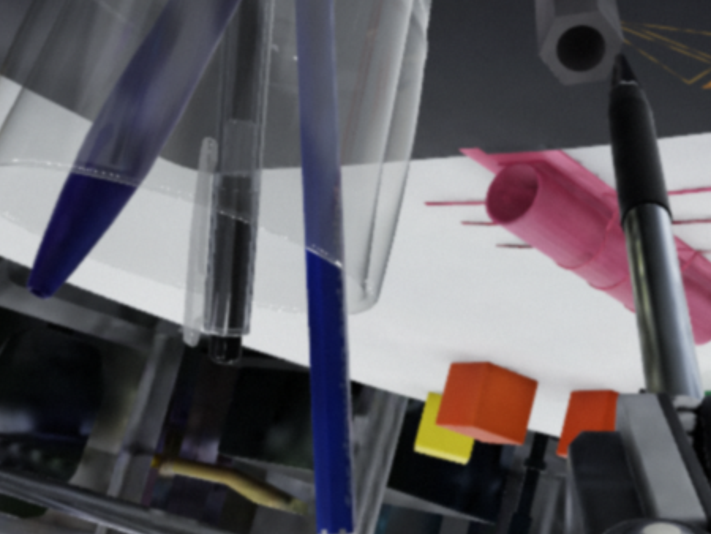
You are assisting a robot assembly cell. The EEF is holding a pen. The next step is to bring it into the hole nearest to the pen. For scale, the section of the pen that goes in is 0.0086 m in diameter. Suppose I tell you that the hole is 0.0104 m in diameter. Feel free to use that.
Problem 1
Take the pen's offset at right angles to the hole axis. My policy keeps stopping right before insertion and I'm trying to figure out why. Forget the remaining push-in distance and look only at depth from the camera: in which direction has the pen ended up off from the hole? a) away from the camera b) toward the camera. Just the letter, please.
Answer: a

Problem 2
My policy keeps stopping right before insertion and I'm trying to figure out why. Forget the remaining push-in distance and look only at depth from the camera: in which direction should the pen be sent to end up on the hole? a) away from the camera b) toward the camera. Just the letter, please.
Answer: b

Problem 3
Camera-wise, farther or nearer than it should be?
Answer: Farther

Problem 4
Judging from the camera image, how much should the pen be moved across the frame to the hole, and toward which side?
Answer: 8 mm toward the left
